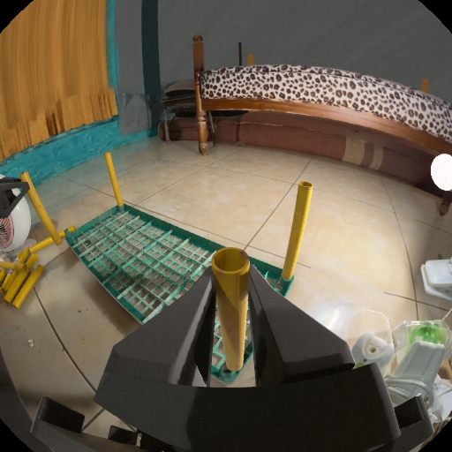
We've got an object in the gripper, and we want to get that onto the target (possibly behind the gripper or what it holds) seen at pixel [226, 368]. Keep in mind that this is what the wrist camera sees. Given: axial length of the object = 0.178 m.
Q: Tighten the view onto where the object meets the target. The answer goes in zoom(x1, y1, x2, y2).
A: zoom(180, 320, 280, 420)
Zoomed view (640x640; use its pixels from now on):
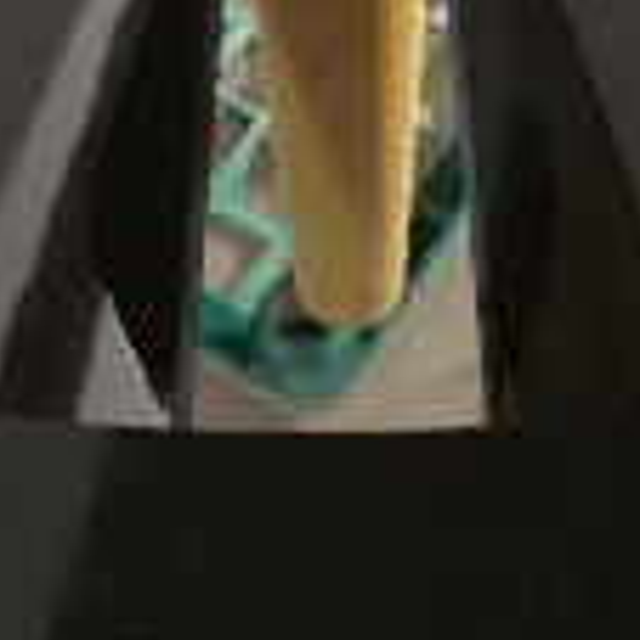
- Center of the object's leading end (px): (349, 283)
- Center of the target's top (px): (300, 310)
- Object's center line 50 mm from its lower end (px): (346, 195)
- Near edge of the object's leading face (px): (351, 330)
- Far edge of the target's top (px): (299, 273)
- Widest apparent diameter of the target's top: 83 px
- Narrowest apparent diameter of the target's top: 73 px
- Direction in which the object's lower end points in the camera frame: [0.04, 0.82, 0.57]
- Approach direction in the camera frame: [0.03, 0.82, 0.57]
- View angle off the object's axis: 17 deg
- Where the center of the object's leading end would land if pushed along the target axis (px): (349, 290)
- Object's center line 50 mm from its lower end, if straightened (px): (351, 198)
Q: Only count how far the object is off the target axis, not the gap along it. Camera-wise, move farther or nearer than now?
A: Nearer
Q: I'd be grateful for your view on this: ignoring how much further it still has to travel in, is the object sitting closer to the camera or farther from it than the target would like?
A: farther
